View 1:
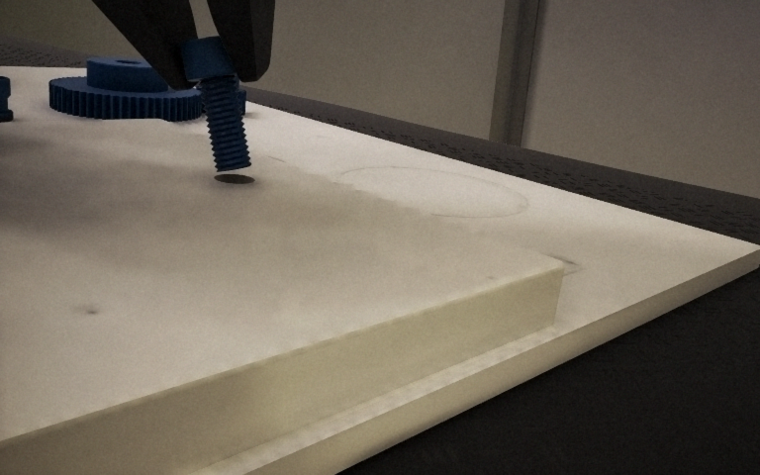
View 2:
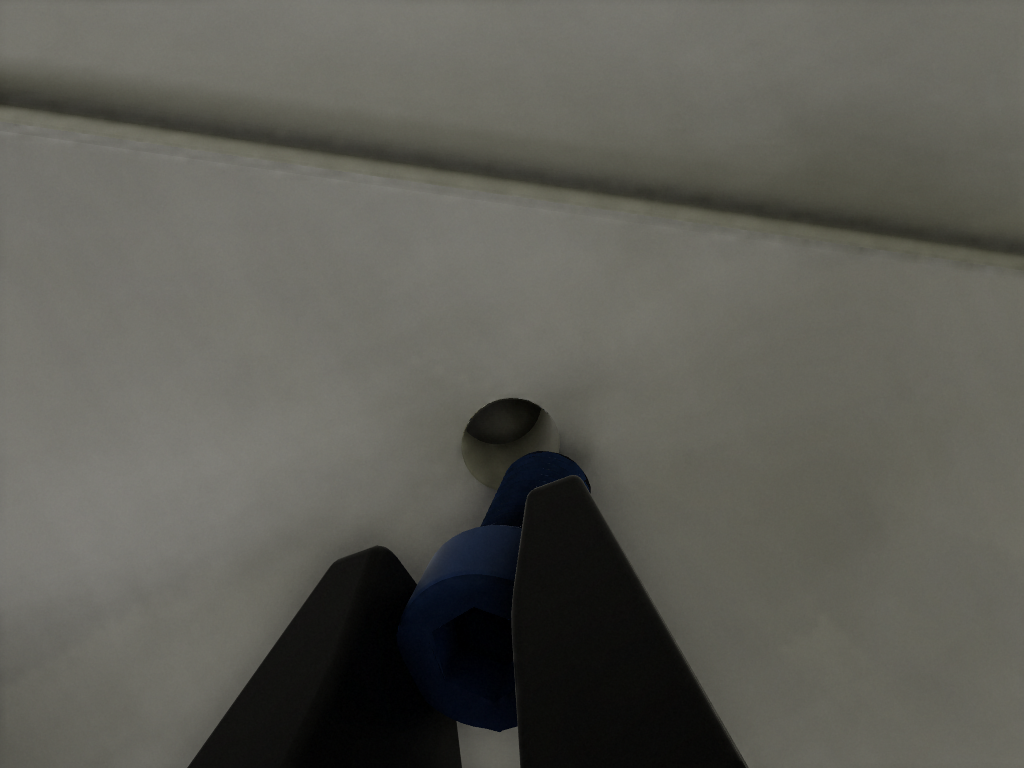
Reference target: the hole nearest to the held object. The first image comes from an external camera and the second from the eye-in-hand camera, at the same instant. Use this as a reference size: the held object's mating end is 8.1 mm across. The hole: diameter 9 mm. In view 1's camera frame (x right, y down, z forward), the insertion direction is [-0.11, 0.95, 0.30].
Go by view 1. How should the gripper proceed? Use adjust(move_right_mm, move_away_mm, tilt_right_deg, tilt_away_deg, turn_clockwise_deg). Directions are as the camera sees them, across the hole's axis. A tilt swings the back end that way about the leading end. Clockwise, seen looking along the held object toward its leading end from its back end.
adjust(0.3, 4.4, 14, -9, 0)
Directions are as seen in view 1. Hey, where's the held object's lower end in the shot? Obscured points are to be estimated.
[233, 168]
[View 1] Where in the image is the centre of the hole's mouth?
[234, 178]
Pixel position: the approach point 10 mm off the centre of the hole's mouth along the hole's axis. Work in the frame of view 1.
[236, 135]
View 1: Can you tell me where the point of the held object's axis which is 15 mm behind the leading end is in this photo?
[221, 100]
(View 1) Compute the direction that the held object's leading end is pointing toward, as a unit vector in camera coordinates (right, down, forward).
[0.15, 0.97, 0.18]
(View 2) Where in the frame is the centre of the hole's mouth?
[510, 445]
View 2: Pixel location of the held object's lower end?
[546, 489]
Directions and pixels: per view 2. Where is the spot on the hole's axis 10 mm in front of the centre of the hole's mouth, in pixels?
[521, 483]
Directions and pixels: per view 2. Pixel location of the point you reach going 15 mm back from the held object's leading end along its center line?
[517, 566]
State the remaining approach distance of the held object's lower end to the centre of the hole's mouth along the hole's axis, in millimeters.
3.3 mm
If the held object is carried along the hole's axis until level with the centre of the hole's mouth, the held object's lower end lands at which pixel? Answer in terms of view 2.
[542, 477]
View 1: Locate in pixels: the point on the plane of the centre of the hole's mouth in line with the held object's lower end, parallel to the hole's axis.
[233, 183]
